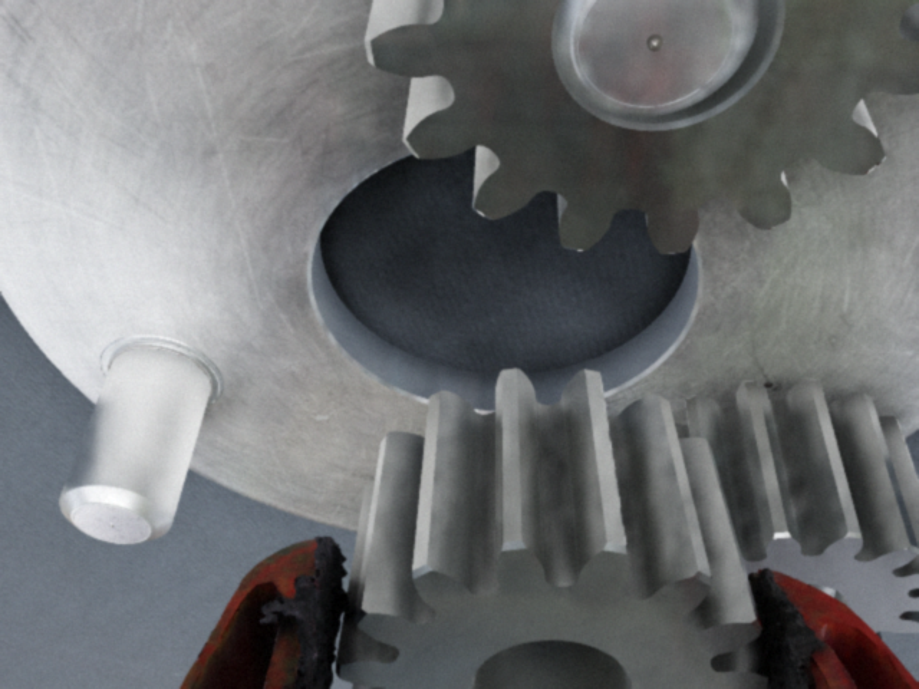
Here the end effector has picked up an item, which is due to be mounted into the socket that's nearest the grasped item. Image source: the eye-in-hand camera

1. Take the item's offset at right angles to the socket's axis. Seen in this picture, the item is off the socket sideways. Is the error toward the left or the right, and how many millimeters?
Toward the right, 5.0 mm
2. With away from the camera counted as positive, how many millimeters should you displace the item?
-9.0 mm
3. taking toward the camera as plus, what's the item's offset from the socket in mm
-9.0 mm
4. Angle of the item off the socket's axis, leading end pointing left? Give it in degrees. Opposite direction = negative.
1.4
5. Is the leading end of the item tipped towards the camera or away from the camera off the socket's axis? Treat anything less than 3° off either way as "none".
away
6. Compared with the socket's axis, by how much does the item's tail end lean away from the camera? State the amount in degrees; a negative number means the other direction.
-13.2
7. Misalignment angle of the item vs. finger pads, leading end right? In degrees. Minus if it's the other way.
0.4
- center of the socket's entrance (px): [502, 298]
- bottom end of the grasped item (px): [540, 504]
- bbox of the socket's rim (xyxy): [311, 142, 698, 413]
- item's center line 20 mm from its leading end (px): [548, 645]
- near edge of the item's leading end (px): [543, 364]
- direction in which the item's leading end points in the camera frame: [0.03, -0.58, 0.81]
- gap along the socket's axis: 25.8 mm
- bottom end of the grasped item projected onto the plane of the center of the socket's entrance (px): [538, 343]
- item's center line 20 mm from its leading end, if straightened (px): [542, 668]
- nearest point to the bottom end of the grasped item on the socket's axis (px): [498, 462]
